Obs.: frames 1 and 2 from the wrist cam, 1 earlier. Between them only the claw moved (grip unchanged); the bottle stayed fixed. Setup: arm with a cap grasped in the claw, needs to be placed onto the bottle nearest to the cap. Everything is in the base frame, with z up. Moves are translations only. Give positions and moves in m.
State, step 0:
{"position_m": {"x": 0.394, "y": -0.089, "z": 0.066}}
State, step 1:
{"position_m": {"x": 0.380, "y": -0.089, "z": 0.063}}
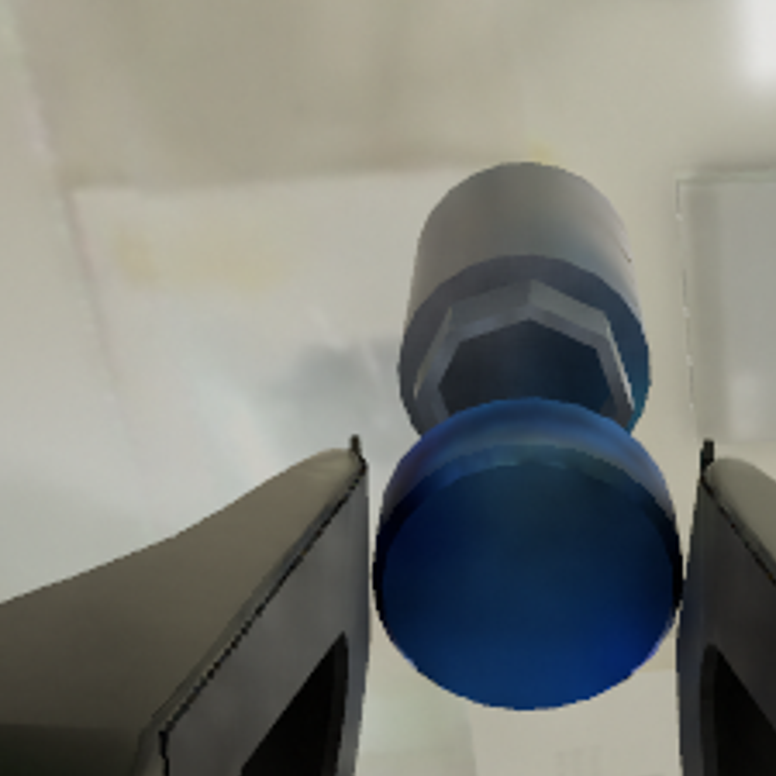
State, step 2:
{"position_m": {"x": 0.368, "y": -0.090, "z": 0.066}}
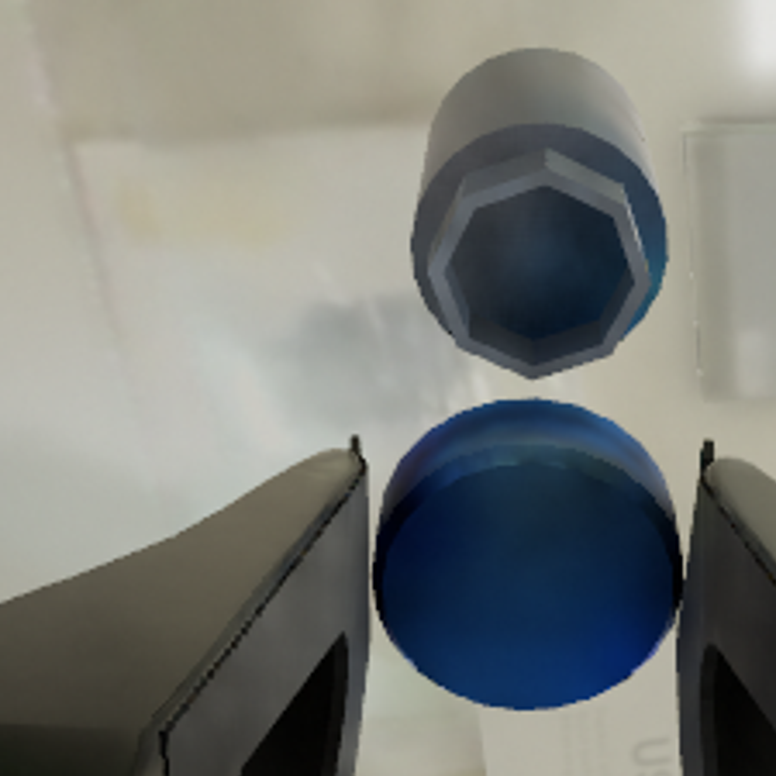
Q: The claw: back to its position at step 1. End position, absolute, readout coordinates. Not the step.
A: {"x": 0.380, "y": -0.089, "z": 0.063}
